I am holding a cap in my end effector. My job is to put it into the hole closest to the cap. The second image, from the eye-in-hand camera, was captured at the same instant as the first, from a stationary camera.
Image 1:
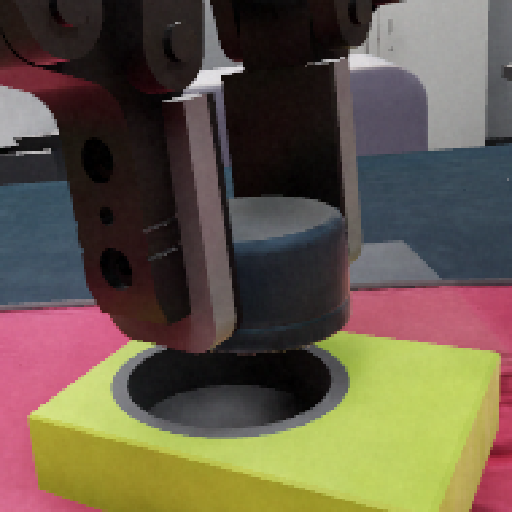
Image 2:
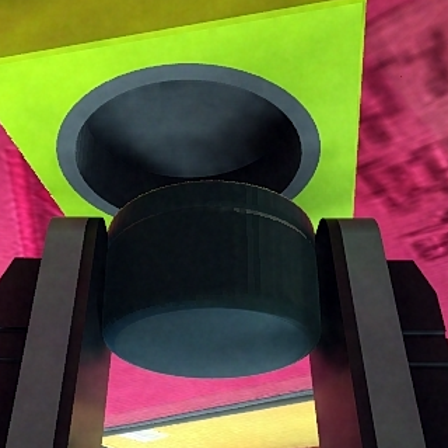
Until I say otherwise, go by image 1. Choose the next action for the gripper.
Shift the cap 5.5 mm left. Then slide it straight in.
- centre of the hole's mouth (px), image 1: x=226, y=377
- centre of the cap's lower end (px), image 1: x=254, y=315
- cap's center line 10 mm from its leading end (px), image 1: x=250, y=260
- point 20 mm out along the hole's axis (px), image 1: x=218, y=270
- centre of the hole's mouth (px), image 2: x=188, y=163
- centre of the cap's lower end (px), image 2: x=210, y=240
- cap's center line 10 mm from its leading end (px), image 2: x=210, y=298
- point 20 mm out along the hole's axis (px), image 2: x=187, y=275
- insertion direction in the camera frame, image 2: [0.01, -0.86, 0.50]
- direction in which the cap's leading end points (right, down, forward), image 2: [0.02, -0.86, 0.50]
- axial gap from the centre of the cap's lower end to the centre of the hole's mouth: 11.5 mm
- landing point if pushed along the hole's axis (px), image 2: x=208, y=180
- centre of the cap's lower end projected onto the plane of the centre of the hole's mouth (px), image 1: x=258, y=376
